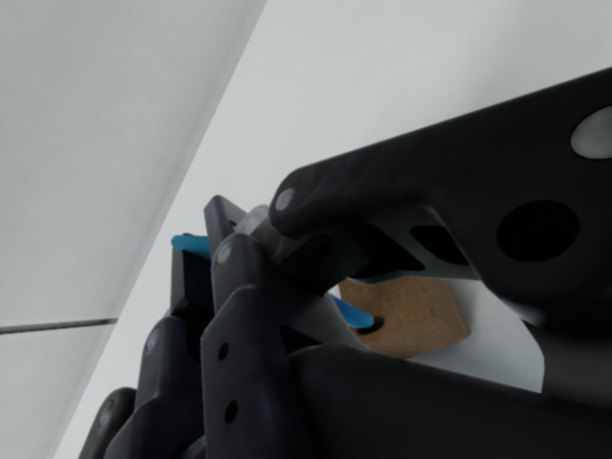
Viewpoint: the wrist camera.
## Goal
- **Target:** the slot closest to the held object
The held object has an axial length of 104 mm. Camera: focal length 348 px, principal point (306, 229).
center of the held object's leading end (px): (369, 324)
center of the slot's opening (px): (370, 325)
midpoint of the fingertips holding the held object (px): (218, 234)
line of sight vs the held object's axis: 34 degrees
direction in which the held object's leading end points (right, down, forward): [0.64, 0.43, 0.64]
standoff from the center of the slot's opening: 1.11 cm
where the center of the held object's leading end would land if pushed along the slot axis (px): (380, 330)

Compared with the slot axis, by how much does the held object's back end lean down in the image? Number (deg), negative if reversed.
0

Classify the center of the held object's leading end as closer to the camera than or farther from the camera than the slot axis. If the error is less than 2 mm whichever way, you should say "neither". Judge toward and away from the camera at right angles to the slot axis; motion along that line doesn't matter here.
closer
